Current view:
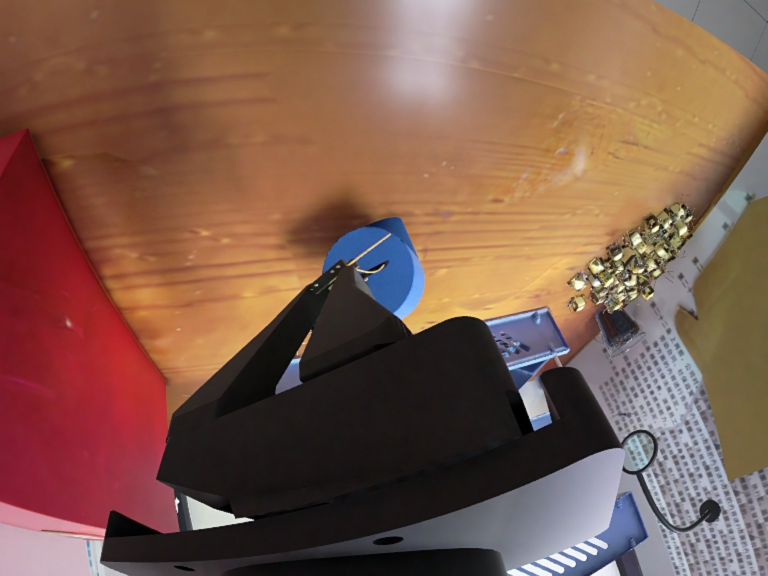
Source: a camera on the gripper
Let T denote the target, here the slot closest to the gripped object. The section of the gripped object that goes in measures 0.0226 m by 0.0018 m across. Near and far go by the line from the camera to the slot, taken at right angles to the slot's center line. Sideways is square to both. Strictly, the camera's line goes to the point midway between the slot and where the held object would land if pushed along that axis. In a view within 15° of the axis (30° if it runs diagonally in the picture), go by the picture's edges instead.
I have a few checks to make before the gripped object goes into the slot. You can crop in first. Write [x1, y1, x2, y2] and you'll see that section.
[340, 220, 460, 340]
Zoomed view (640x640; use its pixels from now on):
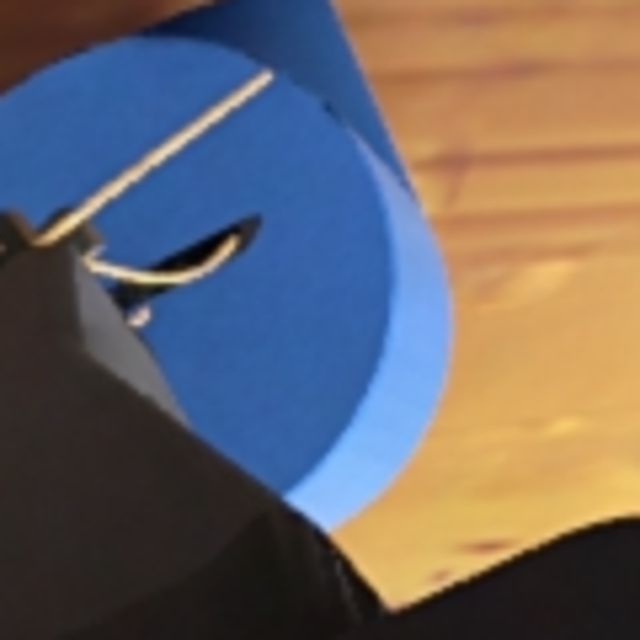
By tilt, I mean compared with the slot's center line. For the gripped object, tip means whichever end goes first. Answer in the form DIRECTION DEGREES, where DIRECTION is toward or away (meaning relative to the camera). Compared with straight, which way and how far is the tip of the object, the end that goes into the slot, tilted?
away 10
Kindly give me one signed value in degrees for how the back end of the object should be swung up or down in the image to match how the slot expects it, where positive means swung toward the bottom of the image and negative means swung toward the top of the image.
-8°
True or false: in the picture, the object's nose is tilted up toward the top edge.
True
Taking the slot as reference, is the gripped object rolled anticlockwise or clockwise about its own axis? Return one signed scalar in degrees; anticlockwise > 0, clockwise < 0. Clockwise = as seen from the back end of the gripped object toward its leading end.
11
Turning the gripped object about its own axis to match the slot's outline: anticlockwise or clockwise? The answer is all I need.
Clockwise
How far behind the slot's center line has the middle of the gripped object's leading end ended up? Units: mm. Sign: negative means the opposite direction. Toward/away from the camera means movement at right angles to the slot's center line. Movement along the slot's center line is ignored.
-9.1
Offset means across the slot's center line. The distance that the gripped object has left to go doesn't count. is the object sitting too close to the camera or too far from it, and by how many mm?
too close to the camera, 9.1 mm
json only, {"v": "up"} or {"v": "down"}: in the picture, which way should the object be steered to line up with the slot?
{"v": "up"}
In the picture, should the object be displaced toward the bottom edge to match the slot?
No
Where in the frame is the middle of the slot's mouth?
(140, 287)
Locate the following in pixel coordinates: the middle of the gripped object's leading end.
(137, 319)
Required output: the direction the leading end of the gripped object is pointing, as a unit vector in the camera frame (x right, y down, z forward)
[0.17, -0.09, 0.98]
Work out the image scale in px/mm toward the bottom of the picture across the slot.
10.1
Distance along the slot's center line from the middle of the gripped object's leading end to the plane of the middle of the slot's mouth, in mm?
22.6 mm
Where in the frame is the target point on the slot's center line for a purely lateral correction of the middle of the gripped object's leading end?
(61, 250)
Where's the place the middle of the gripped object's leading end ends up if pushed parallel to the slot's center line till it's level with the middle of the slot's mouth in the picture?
(208, 349)
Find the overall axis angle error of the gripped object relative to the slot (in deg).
13°
